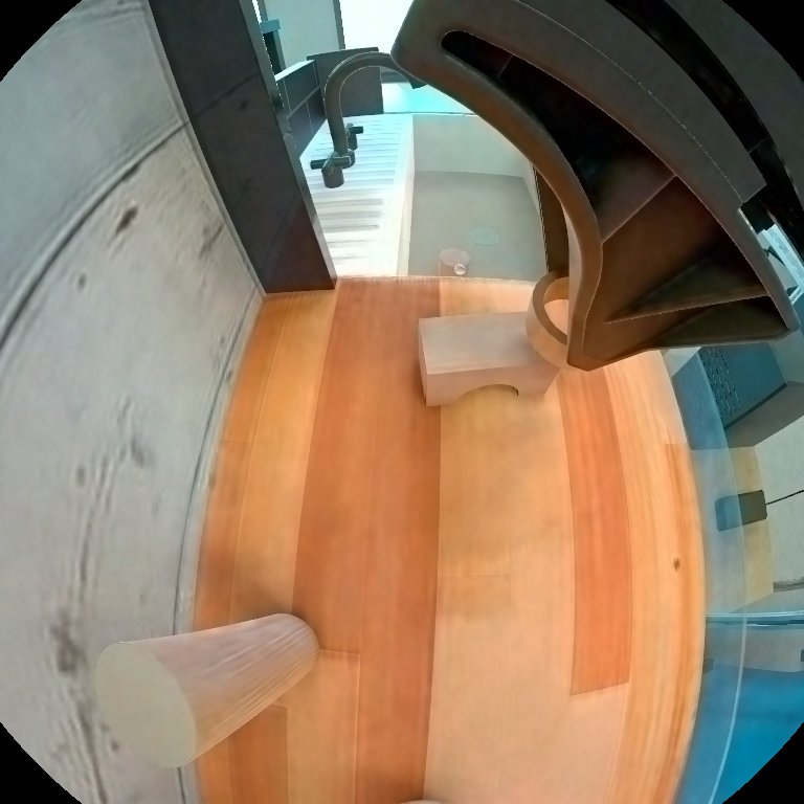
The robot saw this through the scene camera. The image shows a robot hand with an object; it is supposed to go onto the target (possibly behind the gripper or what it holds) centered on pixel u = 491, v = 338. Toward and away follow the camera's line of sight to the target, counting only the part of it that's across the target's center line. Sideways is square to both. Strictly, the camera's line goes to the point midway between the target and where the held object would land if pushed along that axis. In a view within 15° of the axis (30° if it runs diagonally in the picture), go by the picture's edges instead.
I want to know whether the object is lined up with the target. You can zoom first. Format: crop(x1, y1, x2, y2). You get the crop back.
crop(280, 130, 770, 620)
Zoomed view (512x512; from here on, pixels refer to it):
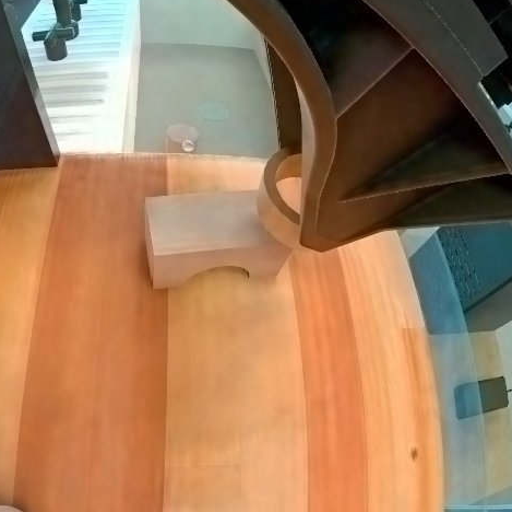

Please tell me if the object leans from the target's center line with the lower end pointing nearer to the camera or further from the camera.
Further

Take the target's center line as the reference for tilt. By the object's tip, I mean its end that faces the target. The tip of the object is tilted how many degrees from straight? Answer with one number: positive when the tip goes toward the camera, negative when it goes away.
-6°

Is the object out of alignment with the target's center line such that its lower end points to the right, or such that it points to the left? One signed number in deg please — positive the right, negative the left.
1

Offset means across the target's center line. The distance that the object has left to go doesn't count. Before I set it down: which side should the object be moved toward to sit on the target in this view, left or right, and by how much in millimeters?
Left, 29.4 millimeters

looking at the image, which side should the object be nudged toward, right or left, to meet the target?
left
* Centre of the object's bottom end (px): (303, 208)
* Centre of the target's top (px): (221, 218)
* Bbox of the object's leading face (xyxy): [256, 168, 348, 252]
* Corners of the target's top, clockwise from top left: (143, 196), (276, 187), (298, 242), (153, 256)
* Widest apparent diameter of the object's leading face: 99 px
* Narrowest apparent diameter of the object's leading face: 76 px
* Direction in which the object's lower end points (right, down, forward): [0.12, 0.37, 0.92]
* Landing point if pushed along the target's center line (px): (294, 225)
